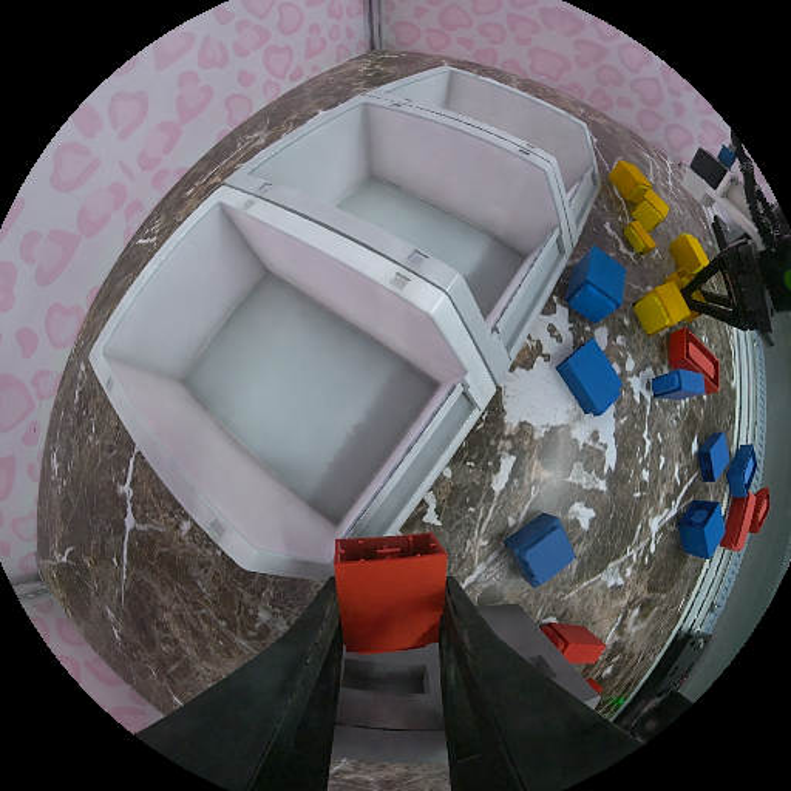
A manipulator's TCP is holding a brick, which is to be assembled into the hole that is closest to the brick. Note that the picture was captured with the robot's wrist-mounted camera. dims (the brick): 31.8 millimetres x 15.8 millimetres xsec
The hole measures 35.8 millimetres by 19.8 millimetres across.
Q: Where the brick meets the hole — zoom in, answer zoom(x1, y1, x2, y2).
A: zoom(260, 480, 520, 740)
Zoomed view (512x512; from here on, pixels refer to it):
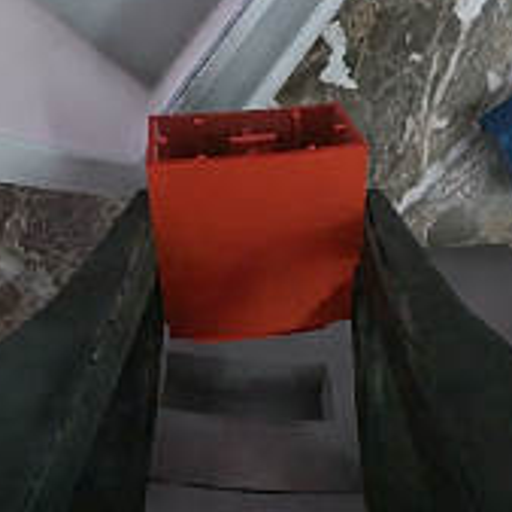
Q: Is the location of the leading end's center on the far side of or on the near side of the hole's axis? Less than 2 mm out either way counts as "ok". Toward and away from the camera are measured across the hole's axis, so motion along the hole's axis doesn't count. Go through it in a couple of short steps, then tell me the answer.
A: Leading end at (258, 319), hole at (245, 387)
Gap along the axis ≈ 24.8 mm
Pushed straight in, it lands at (246, 404)
Its miss has a component of 17.0 px to the near side
Scale that way ≈ 3.0 px/mm
Offset = 17.0 / 3.0 = 5.7 mm
Answer: near side
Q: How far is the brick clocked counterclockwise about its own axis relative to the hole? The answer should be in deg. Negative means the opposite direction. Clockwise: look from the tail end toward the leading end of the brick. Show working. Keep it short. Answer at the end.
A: Across its leading end, its midline runs from (185, 325) to (329, 309)
Matched to the hole, that would run from (185, 316) to (331, 317)
So it's rolled about 10° counterclockwise
Answer: 10
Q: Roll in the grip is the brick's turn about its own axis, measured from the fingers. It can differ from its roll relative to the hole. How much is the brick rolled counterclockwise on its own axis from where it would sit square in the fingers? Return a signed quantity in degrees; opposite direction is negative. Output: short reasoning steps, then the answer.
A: Across its leading end, its midline runs from (185, 325) to (329, 309)
Square in the fingers, that would run from (185, 316) to (331, 317)
So it's rolled about 10° counterclockwise
Answer: 10
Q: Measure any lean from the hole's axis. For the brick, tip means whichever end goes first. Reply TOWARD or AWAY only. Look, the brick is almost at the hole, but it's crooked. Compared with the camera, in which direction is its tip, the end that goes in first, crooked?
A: AWAY
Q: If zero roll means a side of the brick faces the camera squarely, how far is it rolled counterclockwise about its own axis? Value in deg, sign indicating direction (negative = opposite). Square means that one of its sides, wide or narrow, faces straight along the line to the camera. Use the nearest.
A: 7
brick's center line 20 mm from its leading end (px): (255, 244)
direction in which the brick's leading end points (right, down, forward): [0.01, 1.00, 0.00]
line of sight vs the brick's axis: 42°
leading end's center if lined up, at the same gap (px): (256, 303)
